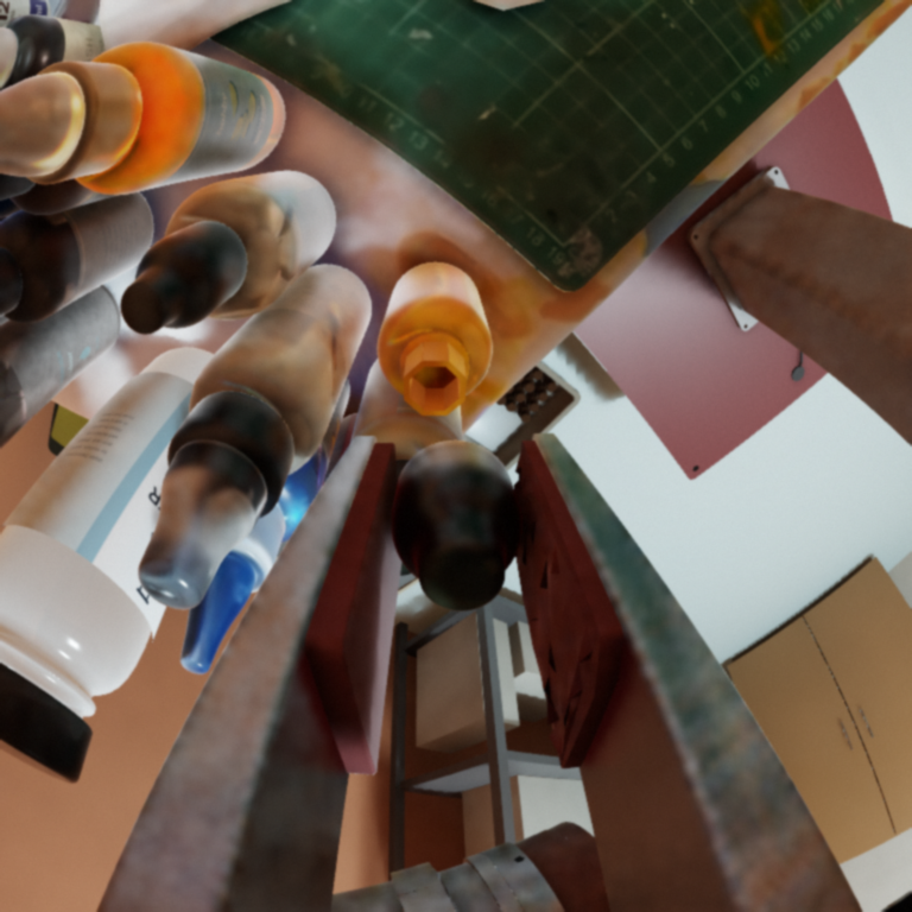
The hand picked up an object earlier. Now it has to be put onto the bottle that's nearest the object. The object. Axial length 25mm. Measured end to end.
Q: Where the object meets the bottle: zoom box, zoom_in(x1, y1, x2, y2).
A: zoom_in(190, 280, 660, 750)
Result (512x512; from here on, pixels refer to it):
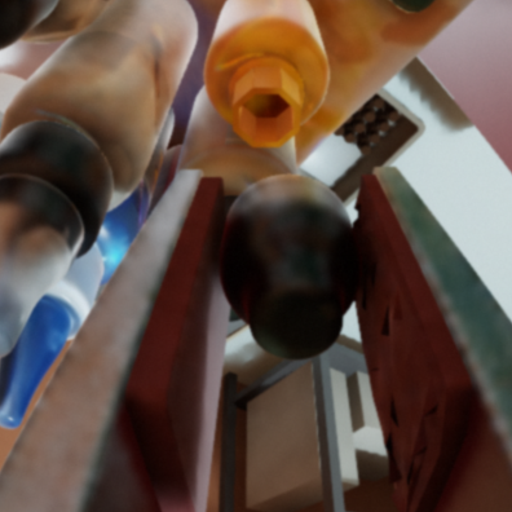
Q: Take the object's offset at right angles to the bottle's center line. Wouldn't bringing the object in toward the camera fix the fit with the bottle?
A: Yes
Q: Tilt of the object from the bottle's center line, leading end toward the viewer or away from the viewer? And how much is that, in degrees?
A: 17.5° away
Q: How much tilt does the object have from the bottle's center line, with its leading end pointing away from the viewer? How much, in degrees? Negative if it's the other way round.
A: 17.5
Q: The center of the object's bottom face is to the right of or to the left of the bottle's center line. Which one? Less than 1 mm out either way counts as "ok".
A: right
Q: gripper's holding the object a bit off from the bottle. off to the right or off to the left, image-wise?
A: to the right
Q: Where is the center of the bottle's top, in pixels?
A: x=266, y=118
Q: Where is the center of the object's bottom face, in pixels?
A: x=287, y=233
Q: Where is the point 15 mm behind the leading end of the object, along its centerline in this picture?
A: x=291, y=281
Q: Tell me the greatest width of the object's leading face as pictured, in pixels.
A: 126
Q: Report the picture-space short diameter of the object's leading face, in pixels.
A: 115
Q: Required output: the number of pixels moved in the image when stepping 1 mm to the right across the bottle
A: 4.8
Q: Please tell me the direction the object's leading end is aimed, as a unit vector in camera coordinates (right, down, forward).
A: [-0.03, -0.32, 0.95]
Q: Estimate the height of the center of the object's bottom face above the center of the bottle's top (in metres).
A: 0.0345
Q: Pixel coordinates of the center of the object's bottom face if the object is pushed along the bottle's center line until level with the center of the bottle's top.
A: x=281, y=124
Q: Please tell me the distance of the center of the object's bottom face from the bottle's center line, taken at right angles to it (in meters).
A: 0.0035
